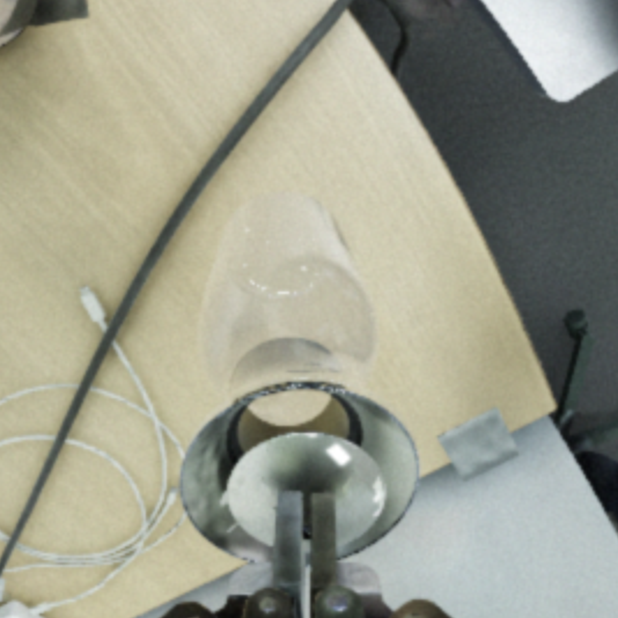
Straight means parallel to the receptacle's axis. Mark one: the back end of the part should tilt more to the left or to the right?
right
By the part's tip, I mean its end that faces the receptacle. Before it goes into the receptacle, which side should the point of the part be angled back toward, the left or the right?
It should be angled back toward the left.
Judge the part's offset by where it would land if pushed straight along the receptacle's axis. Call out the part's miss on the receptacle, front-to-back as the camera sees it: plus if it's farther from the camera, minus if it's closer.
-4.2 mm
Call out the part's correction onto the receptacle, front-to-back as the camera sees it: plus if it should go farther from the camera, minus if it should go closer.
+4.2 mm
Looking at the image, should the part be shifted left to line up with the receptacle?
Yes
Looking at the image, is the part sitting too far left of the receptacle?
No
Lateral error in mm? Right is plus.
1.5 mm
